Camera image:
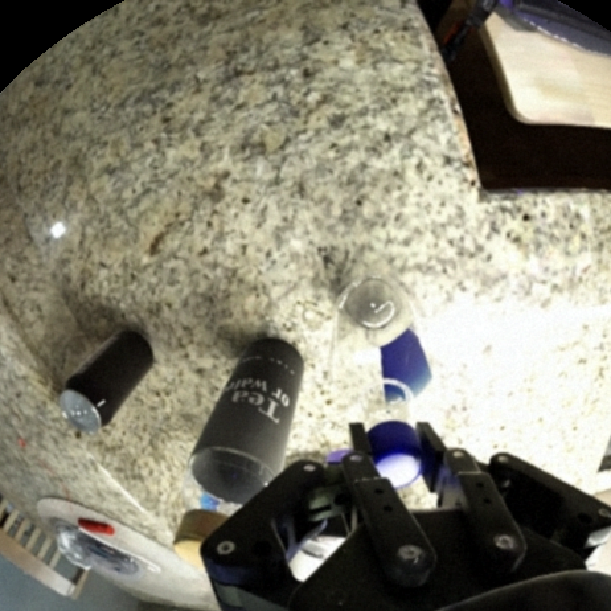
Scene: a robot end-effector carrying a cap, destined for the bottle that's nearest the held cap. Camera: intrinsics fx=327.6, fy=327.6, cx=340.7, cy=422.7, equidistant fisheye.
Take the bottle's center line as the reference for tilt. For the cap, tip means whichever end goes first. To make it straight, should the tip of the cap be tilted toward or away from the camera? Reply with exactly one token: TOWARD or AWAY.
TOWARD
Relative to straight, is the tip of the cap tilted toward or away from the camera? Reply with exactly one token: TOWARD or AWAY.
AWAY
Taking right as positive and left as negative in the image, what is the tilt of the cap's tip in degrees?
-5°
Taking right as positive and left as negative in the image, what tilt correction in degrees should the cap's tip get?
5°
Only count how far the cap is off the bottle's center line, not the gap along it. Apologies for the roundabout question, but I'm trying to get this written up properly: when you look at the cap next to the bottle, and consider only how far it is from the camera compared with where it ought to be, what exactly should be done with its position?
Move it closer to the camera
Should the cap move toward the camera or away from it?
toward
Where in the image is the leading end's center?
(390, 443)
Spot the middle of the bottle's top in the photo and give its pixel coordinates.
(388, 426)
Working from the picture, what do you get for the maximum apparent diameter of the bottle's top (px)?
48 px
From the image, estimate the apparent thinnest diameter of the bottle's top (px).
35 px
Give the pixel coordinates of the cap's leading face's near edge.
(387, 420)
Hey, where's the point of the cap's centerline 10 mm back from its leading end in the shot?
(393, 456)
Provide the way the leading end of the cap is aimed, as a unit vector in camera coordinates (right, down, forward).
[-0.04, -0.59, 0.80]
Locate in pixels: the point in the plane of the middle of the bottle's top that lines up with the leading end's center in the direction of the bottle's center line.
(388, 429)
